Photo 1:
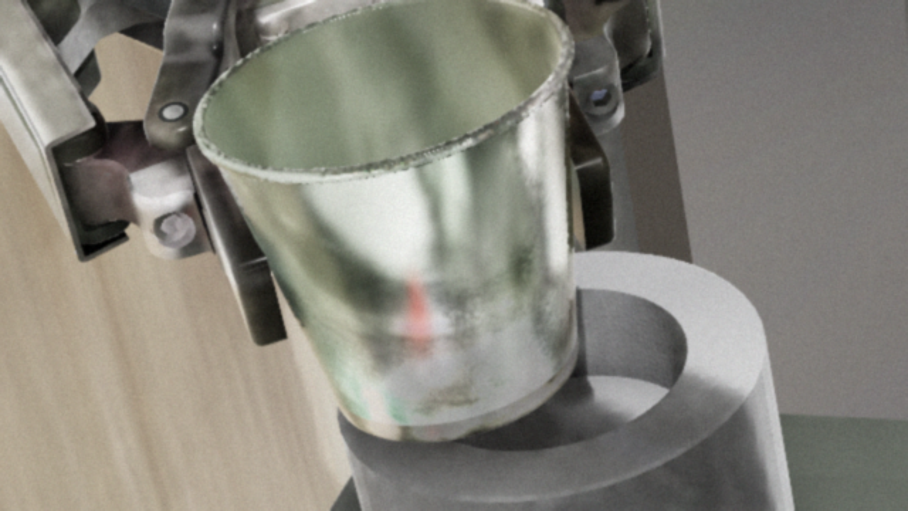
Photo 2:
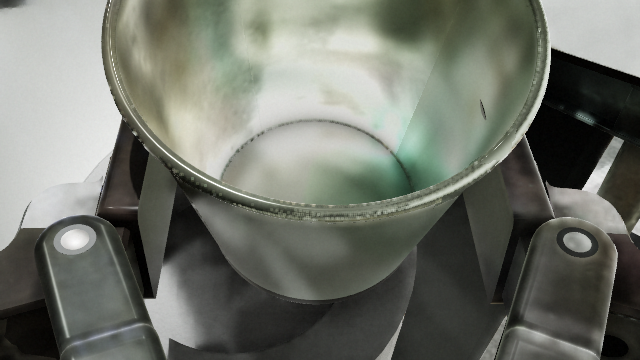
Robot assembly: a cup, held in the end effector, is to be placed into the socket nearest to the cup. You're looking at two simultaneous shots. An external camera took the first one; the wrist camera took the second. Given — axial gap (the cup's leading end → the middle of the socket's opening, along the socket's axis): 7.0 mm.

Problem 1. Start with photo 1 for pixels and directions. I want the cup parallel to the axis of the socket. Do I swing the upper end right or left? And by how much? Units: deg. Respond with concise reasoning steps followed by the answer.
Lower end at [458, 376]
50 mm back along its center line: [400, 144]
If it were straight, that would be at [404, 149]
The difference has a component of 3.3 px left
At about 5.54 px/mm, that's 3.3 / 5.54 = 0.6 mm
Its upper end leans asin(0.6 / 50) = 1° that way, so its lower end points right
So: 1° right
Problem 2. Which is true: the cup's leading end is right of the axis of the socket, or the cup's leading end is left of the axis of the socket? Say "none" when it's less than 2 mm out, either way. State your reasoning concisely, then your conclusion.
Lower end at [458, 376], socket at [548, 366]
Gap along the axis ≈ 7.0 mm
Pushed straight in, it lands at [466, 406]
Its miss has a component of 89.2 px left
Scale that way ≈ 5.21 px/mm
Offset = 89.2 / 5.21 = 17.1 mm
So: left
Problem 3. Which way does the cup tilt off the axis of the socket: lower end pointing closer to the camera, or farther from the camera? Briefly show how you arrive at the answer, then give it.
Lower end at [458, 376]
50 mm back along its center line: [400, 144]
If it were straight, that would be at [404, 149]
The difference has a component of 5.3 px farther from the camera
At about 2.59 px/mm, that's 5.3 / 2.59 = 2.0 mm
Its upper end leans asin(2.0 / 50) = 2° that way, so its lower end points closer to the camera
So: closer
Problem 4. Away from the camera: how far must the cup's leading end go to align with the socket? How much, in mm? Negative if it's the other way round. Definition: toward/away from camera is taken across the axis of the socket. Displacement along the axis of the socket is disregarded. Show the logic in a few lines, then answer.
Photo 1: lower end at [458, 376], socket at [548, 366]
Photo 2: lower end at [315, 209], socket at [237, 240]
Let g be the gap along the axis, d the offset away from photo 1's camera, and s the offset to the right in photo 1
s ≈ -17.1 mm
In photo 1 it looks 1.8 mm out along the axis: 0.84 g + 0.54 d + 0.01 s = 1.8
In photo 2 it looks 4.5 mm out along the axis: 0.48 g - 0.84 d + 0.27 s = 4.5
Solving: g = 6.8 mm, d = -7.0 mm
So: 7.0
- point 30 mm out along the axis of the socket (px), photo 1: [519, 235]
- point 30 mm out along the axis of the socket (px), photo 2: [227, 169]
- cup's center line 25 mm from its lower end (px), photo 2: [318, 151]
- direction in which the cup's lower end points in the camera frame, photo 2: [-0.03, 0.50, 0.86]
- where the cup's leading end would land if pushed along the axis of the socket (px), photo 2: [314, 224]
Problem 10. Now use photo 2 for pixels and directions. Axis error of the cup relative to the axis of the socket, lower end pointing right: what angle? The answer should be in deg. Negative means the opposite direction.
0
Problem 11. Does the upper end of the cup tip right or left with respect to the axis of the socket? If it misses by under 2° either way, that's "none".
none
